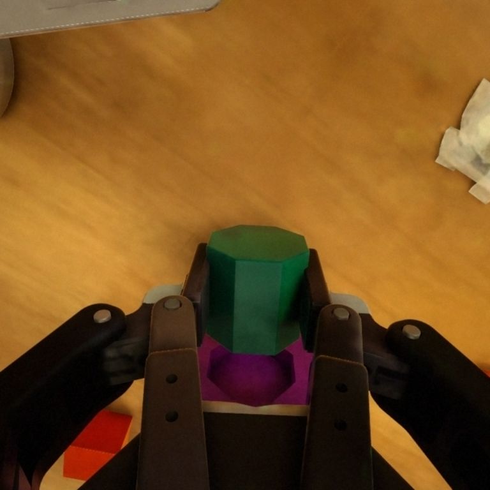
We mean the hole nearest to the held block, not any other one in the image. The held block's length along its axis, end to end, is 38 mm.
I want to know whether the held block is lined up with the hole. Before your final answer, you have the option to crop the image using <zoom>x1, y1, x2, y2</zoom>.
<zoom>140, 210, 410, 480</zoom>
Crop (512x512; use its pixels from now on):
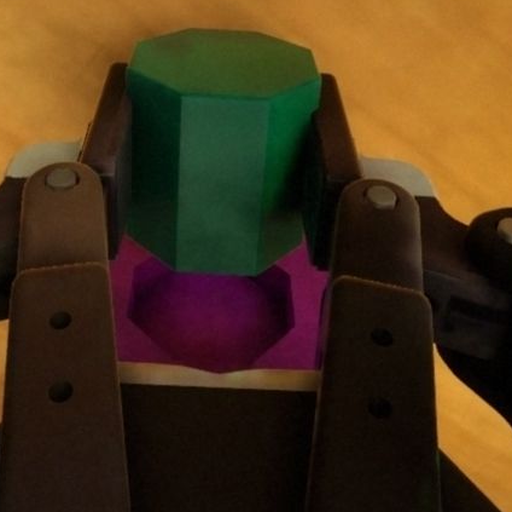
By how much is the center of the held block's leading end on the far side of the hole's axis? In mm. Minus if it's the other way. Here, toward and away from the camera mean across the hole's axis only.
0
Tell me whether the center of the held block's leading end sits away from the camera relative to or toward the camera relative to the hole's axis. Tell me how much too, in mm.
0 mm
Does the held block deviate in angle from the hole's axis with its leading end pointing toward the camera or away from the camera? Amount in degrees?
Toward, 5°
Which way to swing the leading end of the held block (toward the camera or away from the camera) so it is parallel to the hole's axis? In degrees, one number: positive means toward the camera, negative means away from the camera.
-5
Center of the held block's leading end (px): (215,220)
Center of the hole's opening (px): (212,294)
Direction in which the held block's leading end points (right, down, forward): [-0.04, 0.93, 0.36]
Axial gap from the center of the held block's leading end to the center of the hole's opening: 21 mm
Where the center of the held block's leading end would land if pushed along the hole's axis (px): (210,293)
